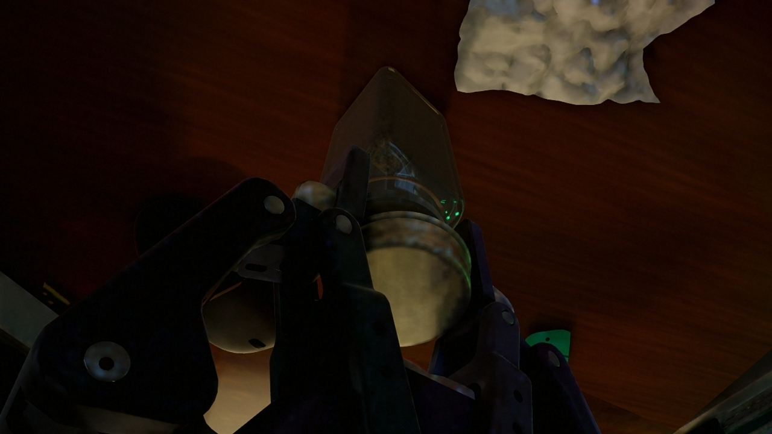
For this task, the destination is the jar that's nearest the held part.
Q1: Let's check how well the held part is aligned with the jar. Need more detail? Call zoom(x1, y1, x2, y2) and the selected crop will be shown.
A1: zoom(280, 120, 560, 400)
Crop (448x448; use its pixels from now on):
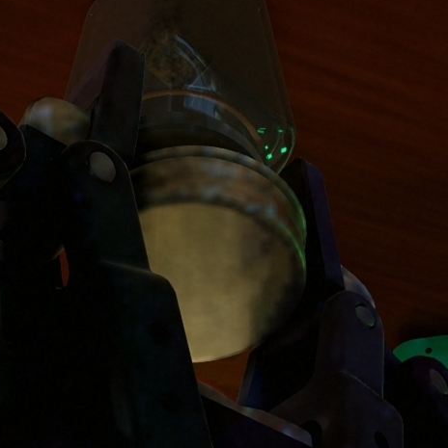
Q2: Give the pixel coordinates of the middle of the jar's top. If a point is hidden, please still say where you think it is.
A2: x=170, y=219
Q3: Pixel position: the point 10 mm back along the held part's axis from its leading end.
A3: x=190, y=280
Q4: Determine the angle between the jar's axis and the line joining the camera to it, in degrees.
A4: 39°
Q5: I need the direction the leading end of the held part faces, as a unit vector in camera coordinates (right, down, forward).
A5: [0.02, -0.63, 0.78]
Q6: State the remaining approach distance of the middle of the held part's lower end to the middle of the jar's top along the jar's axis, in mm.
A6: 5 mm
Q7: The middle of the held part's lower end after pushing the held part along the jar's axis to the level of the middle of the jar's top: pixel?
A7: x=188, y=225
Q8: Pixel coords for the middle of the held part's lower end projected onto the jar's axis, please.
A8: x=170, y=235
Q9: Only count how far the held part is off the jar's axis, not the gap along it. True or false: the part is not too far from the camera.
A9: False
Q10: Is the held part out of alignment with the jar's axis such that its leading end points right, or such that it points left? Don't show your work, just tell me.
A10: right
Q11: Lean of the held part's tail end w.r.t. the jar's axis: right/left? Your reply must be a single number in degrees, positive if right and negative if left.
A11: -3
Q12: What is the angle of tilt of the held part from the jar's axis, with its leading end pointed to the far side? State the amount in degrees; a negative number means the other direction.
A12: -5
